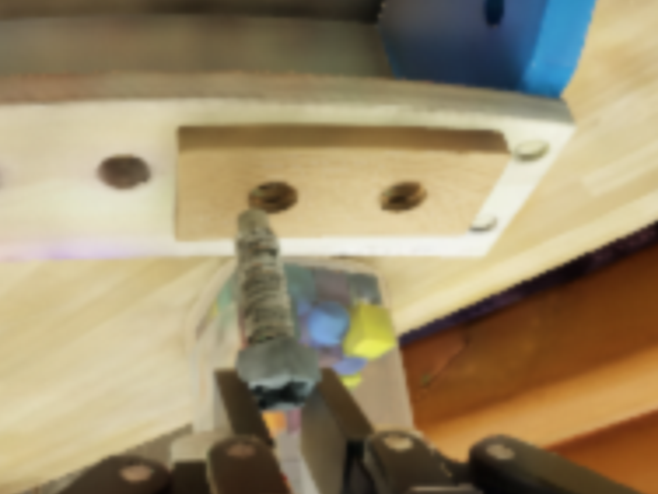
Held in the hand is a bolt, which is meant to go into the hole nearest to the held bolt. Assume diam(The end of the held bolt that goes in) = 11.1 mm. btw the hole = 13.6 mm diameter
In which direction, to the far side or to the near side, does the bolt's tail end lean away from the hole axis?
near side
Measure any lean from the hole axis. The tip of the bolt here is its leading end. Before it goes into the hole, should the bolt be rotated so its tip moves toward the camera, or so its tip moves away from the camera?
It should be rotated so its tip moves toward the camera.
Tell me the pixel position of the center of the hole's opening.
(272, 199)
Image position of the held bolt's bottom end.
(252, 217)
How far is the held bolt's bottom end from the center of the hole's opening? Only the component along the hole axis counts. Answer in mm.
5.6 mm
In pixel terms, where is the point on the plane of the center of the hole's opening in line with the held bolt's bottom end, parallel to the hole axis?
(249, 200)
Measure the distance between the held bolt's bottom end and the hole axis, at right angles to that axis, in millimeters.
6.1 mm
